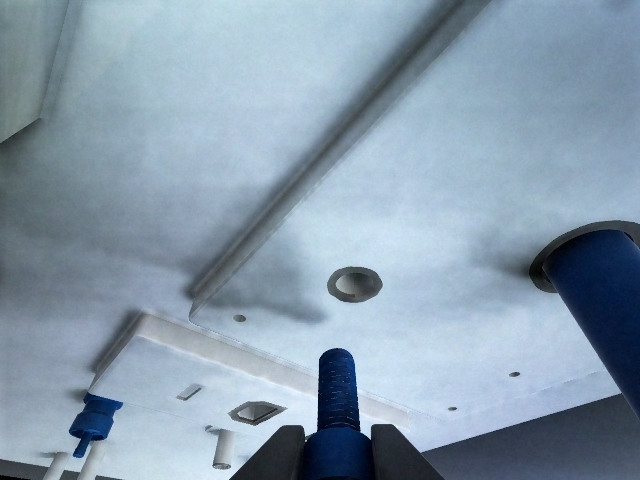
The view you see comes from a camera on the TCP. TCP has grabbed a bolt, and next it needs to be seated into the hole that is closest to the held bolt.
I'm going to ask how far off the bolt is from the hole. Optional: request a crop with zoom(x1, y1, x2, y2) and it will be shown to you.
zoom(150, 160, 470, 480)
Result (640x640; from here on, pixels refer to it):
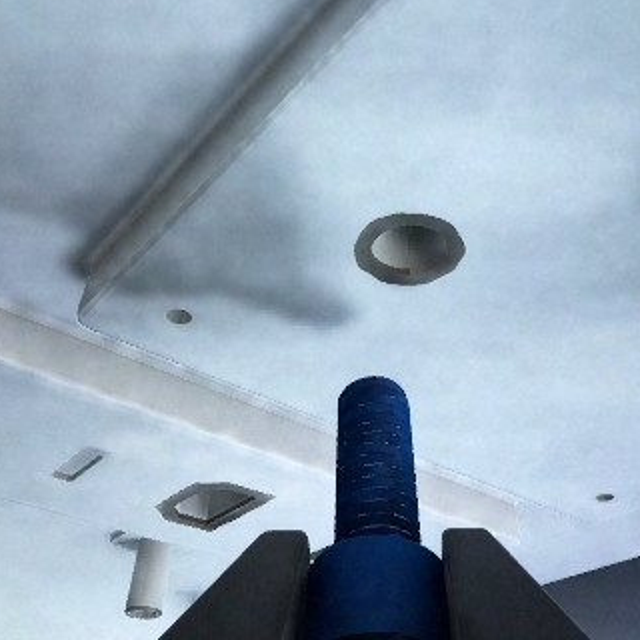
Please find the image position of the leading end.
[373, 403]
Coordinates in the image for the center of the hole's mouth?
[409, 251]
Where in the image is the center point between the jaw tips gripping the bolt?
[388, 558]
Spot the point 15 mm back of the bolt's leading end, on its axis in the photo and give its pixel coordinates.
[376, 522]
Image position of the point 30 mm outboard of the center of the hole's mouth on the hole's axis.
[433, 533]
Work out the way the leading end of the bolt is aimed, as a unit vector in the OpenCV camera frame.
[0.03, -0.44, 0.90]
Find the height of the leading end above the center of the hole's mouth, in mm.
11.7
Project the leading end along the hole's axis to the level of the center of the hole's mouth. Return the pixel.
[371, 317]
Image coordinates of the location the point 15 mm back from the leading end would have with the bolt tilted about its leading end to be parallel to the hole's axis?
[377, 545]
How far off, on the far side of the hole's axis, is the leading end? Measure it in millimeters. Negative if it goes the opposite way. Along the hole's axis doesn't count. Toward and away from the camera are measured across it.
12.9
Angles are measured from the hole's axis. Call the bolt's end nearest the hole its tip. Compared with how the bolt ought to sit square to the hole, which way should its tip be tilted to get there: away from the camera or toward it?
Toward it
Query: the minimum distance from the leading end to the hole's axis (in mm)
13.8
